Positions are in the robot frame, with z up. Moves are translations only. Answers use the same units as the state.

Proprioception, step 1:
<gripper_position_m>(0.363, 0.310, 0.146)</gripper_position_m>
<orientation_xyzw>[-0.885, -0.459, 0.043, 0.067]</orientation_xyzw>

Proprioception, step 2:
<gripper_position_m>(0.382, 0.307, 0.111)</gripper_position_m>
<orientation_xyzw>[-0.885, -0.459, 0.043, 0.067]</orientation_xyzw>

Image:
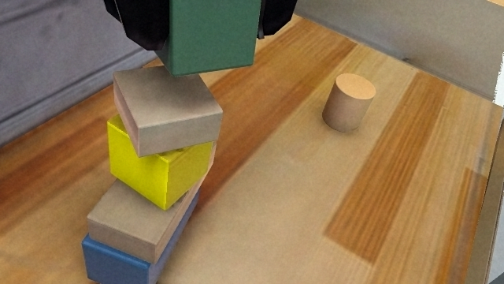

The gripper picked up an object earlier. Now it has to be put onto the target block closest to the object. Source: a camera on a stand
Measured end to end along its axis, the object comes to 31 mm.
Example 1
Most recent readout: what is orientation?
[-0.885, -0.459, 0.043, 0.067]
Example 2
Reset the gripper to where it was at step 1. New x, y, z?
(0.363, 0.310, 0.146)
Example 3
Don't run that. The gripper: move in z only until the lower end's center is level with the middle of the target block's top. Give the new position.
(0.382, 0.307, 0.097)
